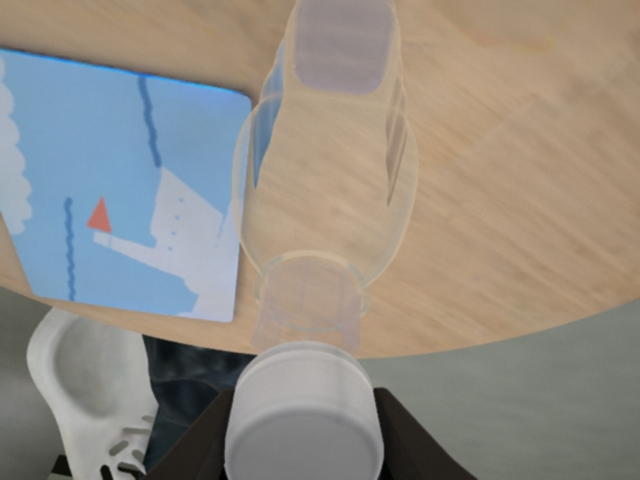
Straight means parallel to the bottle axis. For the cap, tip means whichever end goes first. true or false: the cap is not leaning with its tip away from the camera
false

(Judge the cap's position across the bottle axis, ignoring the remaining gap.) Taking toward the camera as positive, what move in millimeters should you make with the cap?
5.3 mm

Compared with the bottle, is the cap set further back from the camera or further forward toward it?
Further back

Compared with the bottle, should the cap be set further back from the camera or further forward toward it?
Further forward

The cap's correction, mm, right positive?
-1.2 mm

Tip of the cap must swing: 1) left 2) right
2

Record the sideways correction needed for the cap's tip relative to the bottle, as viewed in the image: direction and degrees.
Right, 4°
